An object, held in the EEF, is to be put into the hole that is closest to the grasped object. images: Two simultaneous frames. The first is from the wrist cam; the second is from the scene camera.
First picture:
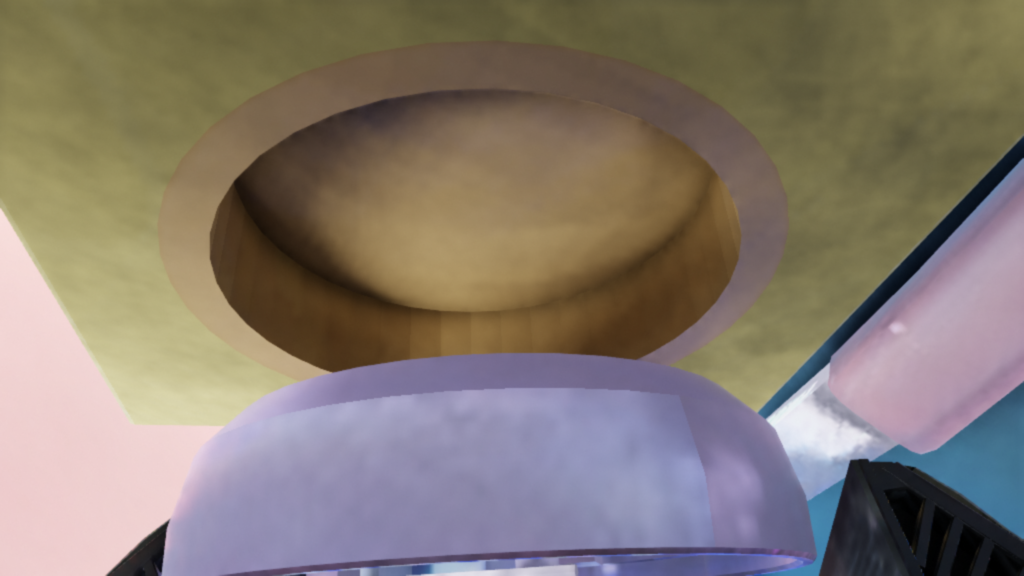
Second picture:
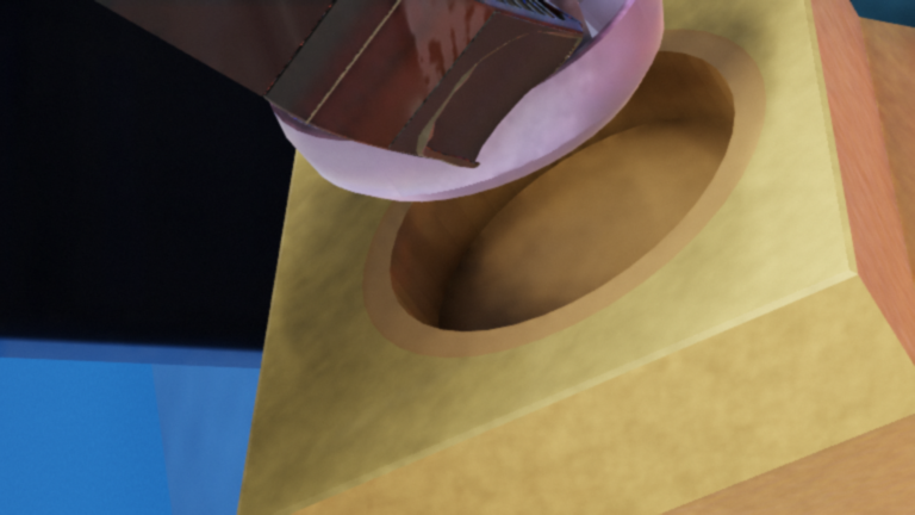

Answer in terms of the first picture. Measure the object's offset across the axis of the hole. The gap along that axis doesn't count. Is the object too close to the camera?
Yes.
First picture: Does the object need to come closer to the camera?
No.
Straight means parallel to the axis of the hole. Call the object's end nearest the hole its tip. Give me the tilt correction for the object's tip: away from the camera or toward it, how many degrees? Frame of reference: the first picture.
Away from the camera, 10°
